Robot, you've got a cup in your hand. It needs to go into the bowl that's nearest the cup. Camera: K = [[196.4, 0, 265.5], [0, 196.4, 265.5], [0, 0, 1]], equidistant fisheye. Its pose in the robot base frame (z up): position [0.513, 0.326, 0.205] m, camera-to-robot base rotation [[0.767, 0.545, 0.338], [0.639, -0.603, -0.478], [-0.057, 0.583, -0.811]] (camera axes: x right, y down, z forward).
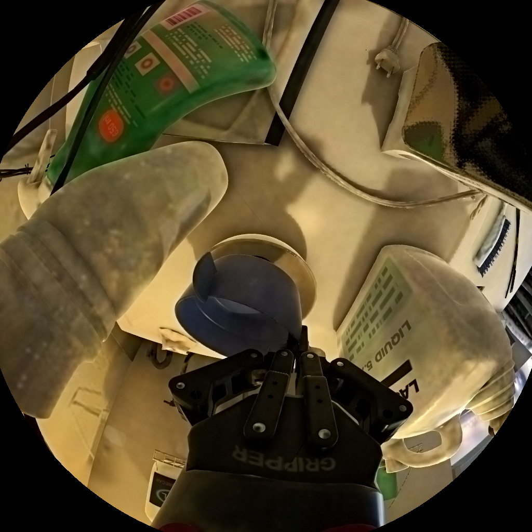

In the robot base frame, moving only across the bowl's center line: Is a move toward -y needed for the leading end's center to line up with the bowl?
yes

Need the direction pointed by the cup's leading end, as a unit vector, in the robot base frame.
[0.07, 0.18, -0.98]

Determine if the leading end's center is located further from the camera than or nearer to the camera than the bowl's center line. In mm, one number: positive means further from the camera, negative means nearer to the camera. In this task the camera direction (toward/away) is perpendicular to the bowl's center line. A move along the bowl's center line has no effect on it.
-20.8

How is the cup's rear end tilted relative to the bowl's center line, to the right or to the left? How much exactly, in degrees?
9° left

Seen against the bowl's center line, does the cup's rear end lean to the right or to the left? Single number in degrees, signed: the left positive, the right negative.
9

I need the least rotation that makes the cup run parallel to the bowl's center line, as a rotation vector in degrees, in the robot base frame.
[-11, 4, 0]

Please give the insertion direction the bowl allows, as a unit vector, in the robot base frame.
[0.00, 0.00, -1.00]

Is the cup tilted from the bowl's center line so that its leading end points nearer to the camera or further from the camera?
nearer

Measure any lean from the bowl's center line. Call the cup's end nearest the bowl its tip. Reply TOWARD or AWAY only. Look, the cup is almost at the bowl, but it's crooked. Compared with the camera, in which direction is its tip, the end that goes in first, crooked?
TOWARD

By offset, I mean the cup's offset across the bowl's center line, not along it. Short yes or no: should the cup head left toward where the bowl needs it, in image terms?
No

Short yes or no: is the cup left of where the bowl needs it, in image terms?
Yes

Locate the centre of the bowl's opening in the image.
(253, 296)

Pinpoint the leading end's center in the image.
(250, 292)

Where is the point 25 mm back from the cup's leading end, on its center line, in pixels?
(243, 312)

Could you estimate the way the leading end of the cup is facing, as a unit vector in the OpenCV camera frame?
[0.23, -0.64, 0.73]

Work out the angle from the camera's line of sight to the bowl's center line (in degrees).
45

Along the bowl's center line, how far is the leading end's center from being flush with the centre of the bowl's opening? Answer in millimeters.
15.0 mm
